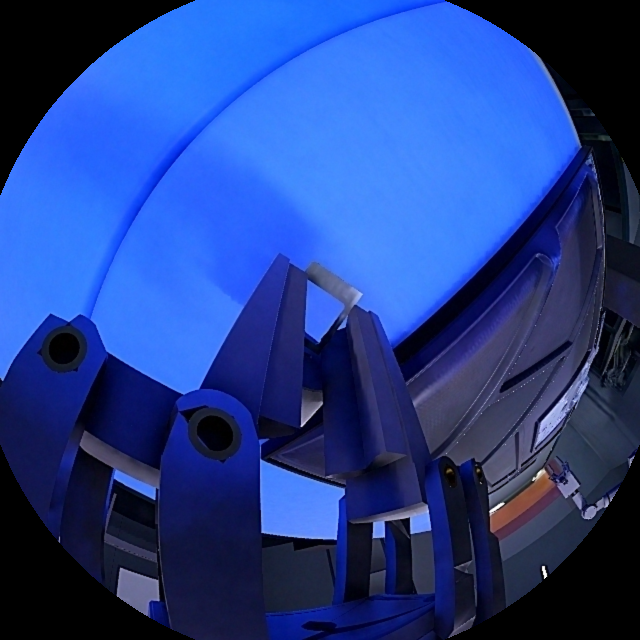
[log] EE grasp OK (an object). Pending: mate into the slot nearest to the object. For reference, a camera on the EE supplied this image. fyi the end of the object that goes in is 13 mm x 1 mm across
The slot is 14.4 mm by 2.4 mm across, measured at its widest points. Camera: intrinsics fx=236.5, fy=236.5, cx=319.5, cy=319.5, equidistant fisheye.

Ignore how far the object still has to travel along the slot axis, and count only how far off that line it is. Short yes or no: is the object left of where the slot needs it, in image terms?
No
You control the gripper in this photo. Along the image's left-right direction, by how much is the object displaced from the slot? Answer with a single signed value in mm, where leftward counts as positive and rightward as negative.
-2 mm
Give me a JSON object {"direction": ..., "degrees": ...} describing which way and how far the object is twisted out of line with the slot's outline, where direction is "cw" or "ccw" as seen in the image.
{"direction": "cw", "degrees": 18.4}
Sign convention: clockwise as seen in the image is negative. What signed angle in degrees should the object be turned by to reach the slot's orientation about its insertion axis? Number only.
18.4
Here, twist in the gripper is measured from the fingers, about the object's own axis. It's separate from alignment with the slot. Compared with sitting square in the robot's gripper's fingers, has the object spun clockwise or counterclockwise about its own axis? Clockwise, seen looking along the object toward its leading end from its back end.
Clockwise
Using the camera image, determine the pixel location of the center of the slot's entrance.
[295, 349]
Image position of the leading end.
[304, 345]
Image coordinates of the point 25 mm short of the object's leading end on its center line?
[341, 292]
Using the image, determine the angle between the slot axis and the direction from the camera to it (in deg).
63.9°
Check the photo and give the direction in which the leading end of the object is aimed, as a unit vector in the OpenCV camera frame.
[-0.56, 0.80, 0.24]
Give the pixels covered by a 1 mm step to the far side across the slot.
1.1
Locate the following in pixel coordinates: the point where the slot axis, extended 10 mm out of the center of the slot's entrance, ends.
[309, 329]
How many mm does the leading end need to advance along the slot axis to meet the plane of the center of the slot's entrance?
2 mm
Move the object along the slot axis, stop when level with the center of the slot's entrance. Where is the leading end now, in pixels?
[301, 349]
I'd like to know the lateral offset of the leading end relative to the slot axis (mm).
3 mm
